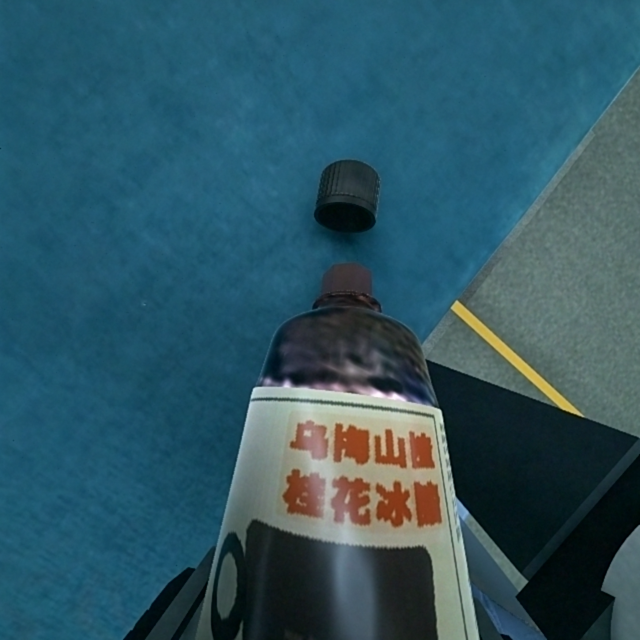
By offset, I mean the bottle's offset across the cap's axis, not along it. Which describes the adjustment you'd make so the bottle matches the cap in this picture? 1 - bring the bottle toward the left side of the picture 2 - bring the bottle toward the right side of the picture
1
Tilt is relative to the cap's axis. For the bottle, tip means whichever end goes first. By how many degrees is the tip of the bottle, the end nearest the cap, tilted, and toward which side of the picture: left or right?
4° to the left
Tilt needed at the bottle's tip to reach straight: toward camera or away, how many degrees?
Toward, 27°
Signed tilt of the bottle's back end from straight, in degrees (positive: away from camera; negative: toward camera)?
-27°
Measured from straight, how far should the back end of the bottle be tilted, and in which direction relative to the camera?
27°, away from the camera
